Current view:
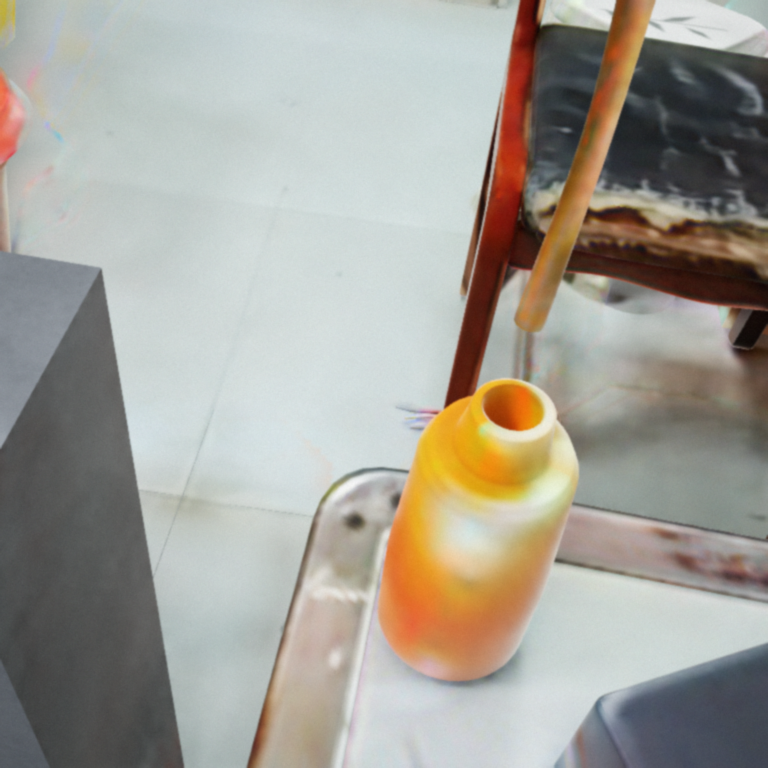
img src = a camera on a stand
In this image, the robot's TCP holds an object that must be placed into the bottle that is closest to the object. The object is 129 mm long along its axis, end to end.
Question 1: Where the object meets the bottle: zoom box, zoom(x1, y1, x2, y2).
zoom(340, 170, 650, 480)
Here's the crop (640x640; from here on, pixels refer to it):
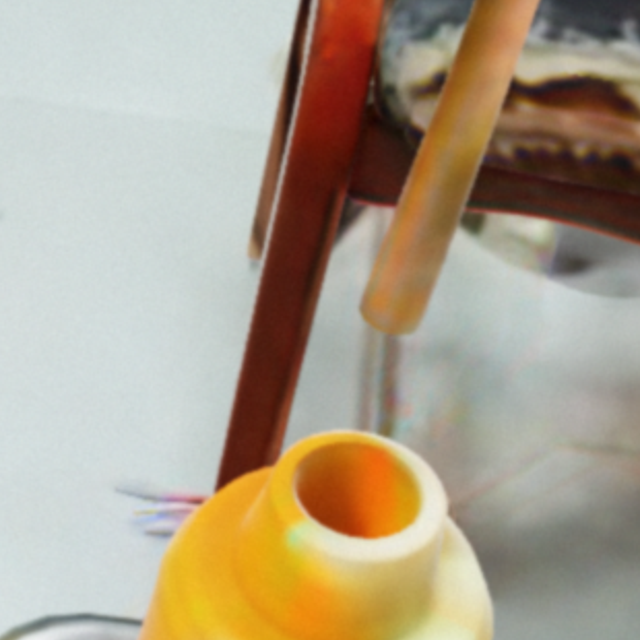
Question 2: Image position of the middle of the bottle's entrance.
[358, 490]
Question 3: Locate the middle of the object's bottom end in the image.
[388, 319]
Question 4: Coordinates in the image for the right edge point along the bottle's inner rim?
[421, 509]
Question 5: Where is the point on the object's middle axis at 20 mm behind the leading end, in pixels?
[438, 171]
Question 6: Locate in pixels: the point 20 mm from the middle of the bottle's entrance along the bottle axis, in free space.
[396, 366]
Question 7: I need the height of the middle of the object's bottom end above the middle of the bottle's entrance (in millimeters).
25.8 mm
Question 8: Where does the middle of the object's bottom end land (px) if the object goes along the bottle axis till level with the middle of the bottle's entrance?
[340, 483]
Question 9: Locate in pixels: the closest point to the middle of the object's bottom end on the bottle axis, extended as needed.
[408, 327]
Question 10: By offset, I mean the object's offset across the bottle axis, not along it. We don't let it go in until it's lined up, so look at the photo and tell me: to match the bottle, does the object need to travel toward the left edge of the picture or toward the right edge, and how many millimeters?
Toward the right edge, 2.2 mm
